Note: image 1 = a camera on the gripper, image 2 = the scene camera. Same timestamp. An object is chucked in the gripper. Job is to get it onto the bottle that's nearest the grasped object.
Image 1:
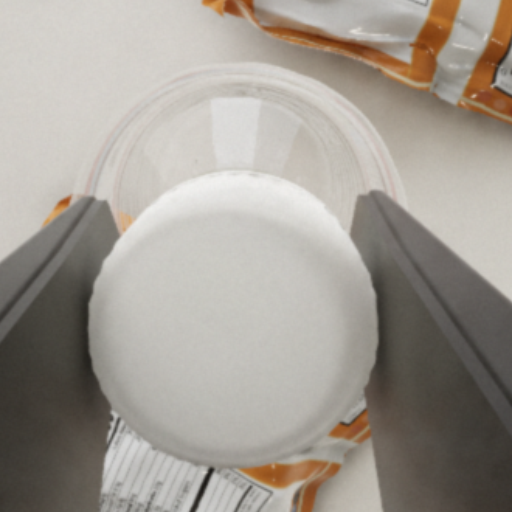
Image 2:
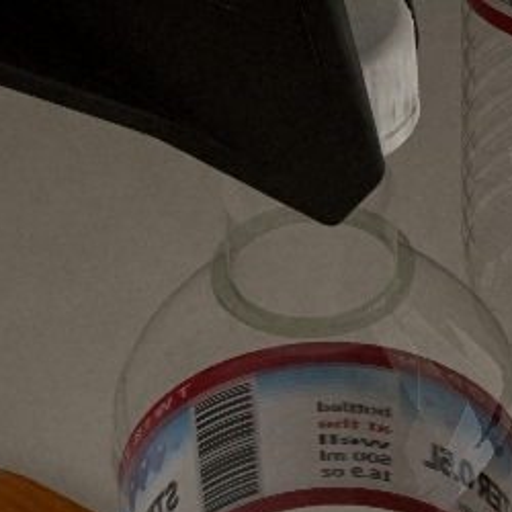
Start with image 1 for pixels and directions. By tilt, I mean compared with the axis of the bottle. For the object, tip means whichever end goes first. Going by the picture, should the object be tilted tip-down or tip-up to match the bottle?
tip-down
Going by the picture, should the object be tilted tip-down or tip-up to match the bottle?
tip-down
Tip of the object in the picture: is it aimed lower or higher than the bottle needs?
higher
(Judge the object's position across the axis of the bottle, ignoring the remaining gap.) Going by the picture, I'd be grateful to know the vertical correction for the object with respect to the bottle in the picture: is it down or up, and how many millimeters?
Down, 1.6 mm
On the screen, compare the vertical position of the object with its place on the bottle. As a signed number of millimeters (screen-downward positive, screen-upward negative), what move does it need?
+1.6 mm
